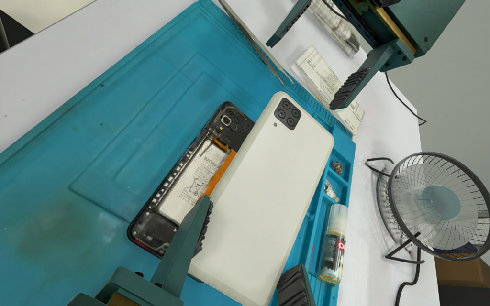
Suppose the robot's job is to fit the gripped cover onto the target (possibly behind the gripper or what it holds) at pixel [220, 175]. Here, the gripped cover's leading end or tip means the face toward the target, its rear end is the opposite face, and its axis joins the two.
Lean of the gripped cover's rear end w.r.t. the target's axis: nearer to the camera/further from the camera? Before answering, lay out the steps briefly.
Leading end at (269, 186)
10 mm back along its center line: (276, 185)
If it were straight, that would be at (277, 183)
The difference has a component of 1.5 px nearer to the camera
At about 0.92 px/mm, that's 1.5 / 0.92 = 1.6 mm
Its rear end leans asin(1.6 / 10) = 9° that way, so its leading end points further from the camera
=> nearer
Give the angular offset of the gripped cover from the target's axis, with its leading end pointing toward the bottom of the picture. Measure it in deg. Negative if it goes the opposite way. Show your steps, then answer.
Leading end at (269, 186)
10 mm back along its center line: (276, 185)
If it were straight, that would be at (277, 183)
The difference has a component of 1.0 px toward the bottom of the picture
At about 1.27 px/mm, that's 1.0 / 1.27 = 0.8 mm
Its rear end leans asin(0.8 / 10) = 5° that way, so its leading end points toward the top of the picture
=> -5
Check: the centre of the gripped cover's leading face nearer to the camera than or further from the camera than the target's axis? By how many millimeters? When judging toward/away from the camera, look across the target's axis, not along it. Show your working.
Leading end at (269, 186), target at (220, 175)
Gap along the axis ≈ 38.7 mm
Pushed straight on, it lands at (244, 196)
Its miss has a component of 12.6 px further from the camera
Scale that way ≈ 0.89 px/mm
Offset = 12.6 / 0.89 = 14.2 mm
=> further, 14.2 mm
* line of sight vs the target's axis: 32°
